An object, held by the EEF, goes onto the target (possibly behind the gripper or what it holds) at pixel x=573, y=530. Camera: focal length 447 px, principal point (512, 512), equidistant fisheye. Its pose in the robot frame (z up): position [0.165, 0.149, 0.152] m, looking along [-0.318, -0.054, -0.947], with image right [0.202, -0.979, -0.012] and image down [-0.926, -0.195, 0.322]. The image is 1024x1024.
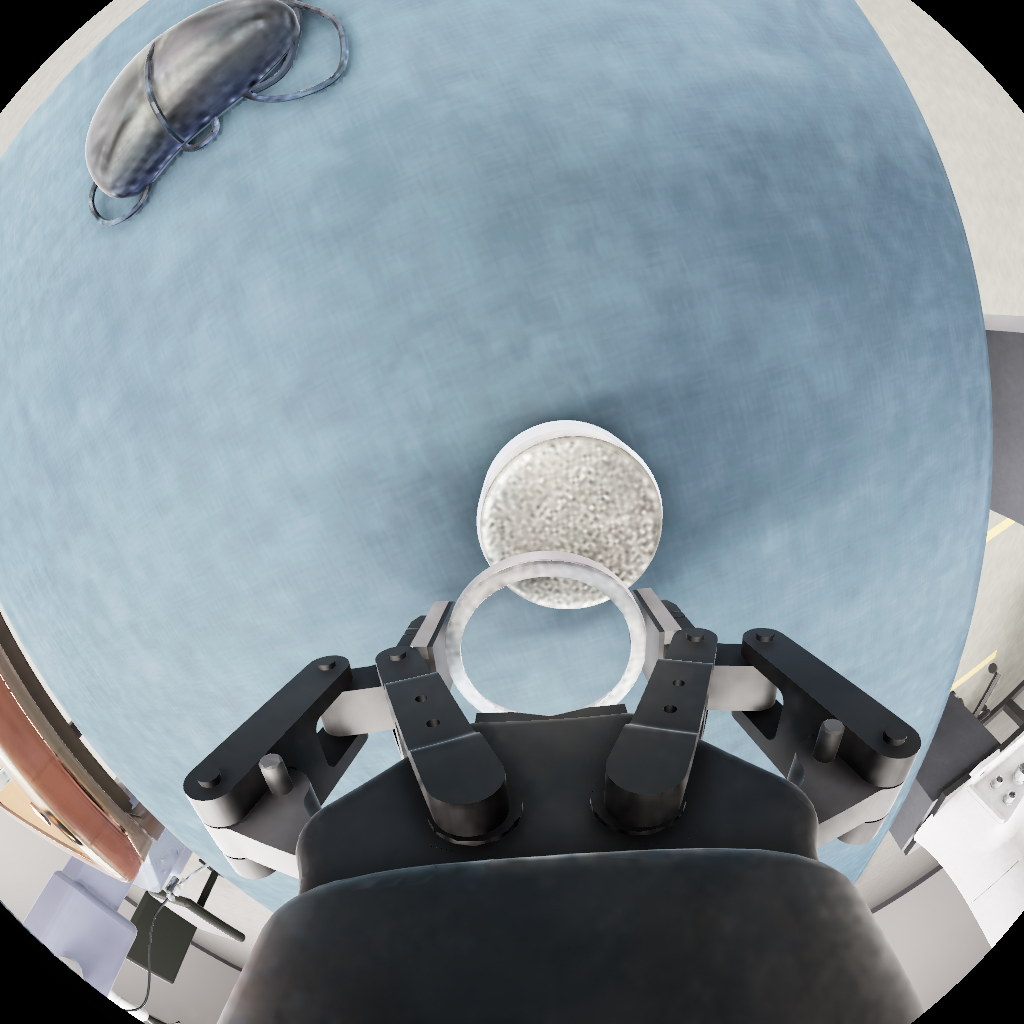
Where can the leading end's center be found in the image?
(545, 642)
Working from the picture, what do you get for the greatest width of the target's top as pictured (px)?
185 px
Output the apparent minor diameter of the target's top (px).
171 px
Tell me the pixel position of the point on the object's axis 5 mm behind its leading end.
(546, 650)
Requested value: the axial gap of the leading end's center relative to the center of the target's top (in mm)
6.6 mm
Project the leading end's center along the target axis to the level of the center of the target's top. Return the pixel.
(544, 631)
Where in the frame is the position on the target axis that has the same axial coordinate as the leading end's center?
(576, 539)
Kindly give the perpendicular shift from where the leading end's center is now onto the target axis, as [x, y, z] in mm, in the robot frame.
[36.6, -0.3, 0.0]
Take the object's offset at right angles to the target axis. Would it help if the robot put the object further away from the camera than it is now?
No
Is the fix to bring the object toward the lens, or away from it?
Toward the lens, 33.6 mm.
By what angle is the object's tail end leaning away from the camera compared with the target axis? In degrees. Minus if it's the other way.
-5.1
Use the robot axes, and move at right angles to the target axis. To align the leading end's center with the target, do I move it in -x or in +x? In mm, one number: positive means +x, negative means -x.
36.6
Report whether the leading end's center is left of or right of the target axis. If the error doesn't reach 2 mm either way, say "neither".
Left
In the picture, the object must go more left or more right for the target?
More right
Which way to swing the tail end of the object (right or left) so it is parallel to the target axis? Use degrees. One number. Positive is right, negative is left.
0.3
